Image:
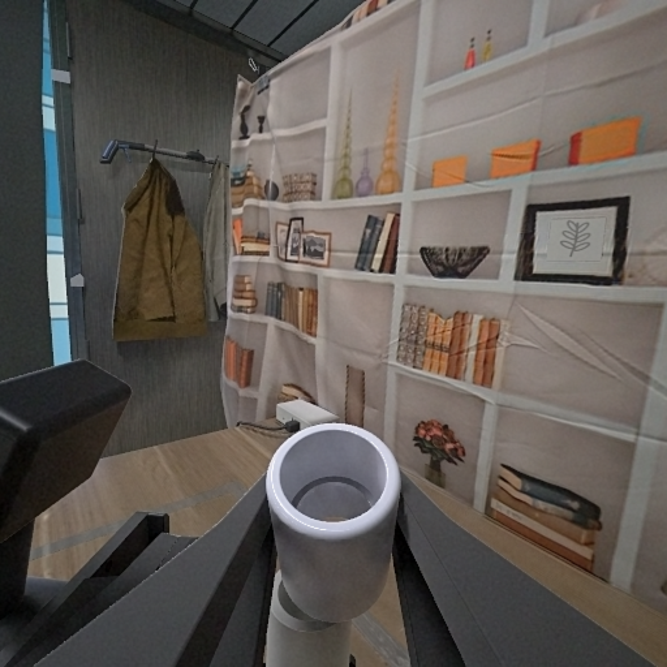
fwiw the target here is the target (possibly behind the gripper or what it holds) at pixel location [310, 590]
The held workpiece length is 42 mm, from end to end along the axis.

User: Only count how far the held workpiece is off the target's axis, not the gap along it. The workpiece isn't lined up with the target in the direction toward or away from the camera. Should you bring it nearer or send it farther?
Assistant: Nearer
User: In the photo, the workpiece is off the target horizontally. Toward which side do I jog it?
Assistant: The left side
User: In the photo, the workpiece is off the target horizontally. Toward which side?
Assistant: The right side
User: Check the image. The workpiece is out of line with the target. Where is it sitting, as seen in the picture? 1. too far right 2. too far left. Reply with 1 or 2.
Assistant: 1
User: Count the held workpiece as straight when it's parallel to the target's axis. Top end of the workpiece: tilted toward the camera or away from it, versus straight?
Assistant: Toward
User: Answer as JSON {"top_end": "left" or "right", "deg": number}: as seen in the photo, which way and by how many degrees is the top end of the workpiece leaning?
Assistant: {"top_end": "left", "deg": 3}
